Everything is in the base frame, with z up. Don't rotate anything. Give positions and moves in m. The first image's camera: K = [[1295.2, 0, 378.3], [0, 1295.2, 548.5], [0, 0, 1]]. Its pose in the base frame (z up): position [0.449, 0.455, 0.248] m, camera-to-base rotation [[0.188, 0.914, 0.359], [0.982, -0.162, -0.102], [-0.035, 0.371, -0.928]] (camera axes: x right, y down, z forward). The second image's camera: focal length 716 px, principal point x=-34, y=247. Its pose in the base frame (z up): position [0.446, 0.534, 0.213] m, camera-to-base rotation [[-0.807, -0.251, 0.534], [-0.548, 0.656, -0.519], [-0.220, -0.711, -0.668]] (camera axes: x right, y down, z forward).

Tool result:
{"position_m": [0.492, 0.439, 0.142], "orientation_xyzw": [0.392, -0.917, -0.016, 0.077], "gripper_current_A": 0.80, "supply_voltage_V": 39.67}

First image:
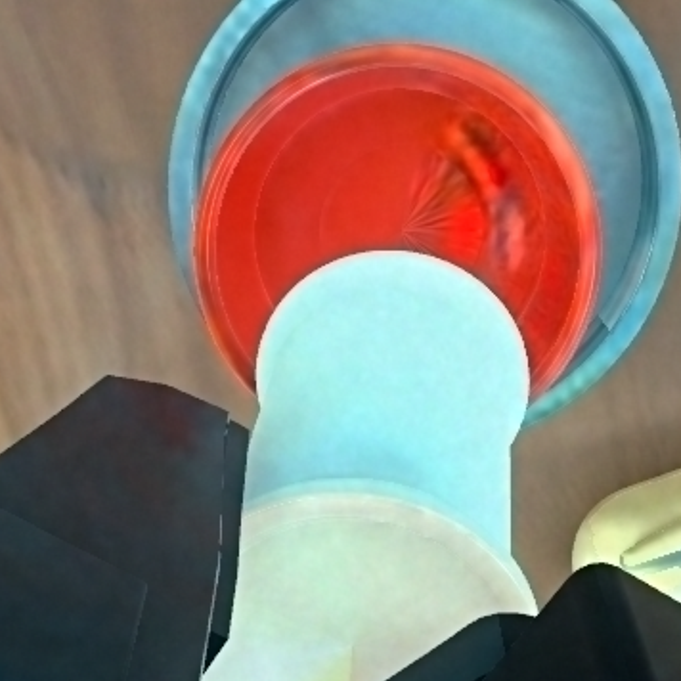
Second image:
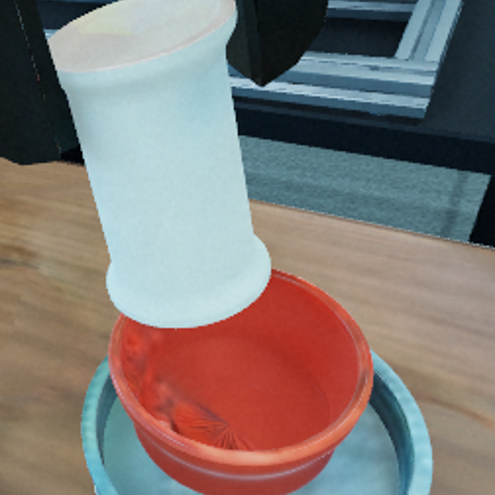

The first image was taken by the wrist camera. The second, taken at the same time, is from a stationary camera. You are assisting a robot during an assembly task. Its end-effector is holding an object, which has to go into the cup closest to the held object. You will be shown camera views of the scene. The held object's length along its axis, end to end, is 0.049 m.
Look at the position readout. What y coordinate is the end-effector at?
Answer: 0.439

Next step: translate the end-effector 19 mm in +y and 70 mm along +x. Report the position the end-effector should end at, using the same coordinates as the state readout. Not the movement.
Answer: [0.562, 0.458, 0.142]
